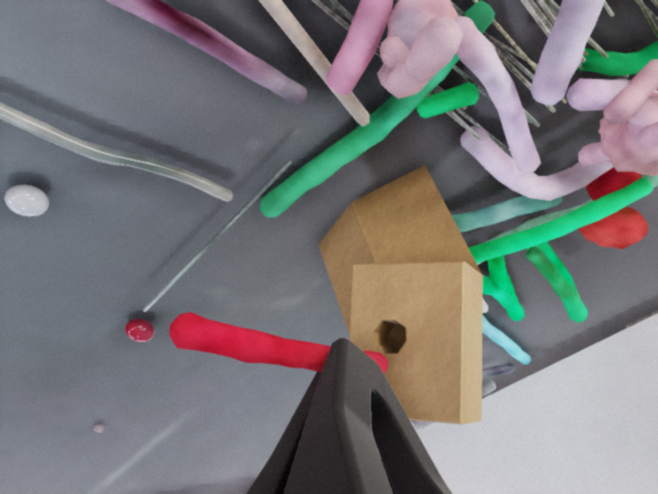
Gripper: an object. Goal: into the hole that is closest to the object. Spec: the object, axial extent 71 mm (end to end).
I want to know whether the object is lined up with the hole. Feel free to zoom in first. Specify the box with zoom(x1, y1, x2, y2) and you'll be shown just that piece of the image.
zoom(300, 300, 460, 460)
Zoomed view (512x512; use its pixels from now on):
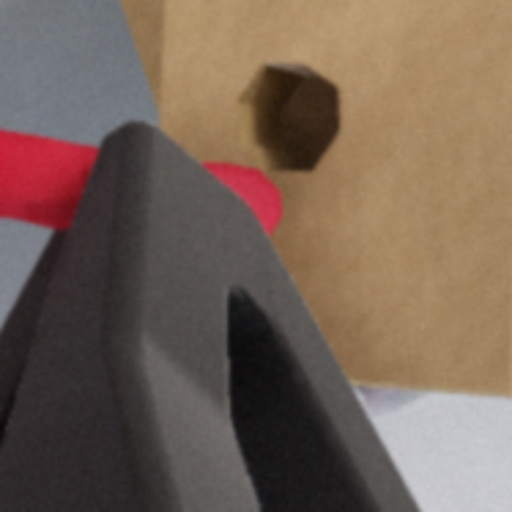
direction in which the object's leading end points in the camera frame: [0.57, 0.23, 0.79]
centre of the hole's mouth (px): (287, 116)
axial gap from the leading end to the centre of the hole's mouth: 1.9 mm
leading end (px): (262, 207)
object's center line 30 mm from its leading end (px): (44, 169)
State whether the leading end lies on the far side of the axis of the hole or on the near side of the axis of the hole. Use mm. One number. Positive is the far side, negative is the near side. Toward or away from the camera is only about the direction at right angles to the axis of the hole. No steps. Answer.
0.2
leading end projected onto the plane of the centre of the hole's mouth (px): (270, 208)
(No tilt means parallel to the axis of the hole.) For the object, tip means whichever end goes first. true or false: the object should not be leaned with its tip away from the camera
false
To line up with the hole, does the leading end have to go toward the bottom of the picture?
no
